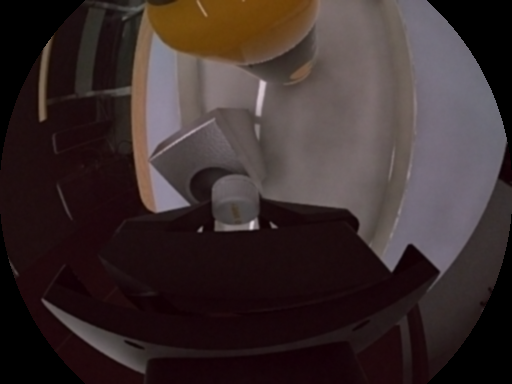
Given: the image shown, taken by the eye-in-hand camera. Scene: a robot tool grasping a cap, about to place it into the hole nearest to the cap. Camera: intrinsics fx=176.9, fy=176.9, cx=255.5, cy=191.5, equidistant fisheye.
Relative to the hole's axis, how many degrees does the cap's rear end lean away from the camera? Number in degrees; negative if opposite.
7
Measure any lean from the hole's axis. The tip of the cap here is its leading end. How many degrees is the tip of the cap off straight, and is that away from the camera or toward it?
7°, toward the camera
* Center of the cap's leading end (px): (234, 190)
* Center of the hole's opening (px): (215, 188)
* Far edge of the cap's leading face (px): (234, 204)
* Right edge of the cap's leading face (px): (257, 190)
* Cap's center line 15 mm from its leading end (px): (235, 208)
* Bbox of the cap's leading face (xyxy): [212, 174, 257, 204]
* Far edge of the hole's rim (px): (216, 206)
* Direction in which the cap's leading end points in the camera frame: [-0.11, -0.75, 0.65]
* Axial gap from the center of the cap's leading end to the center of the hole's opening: 3 mm
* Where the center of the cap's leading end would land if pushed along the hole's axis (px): (234, 187)
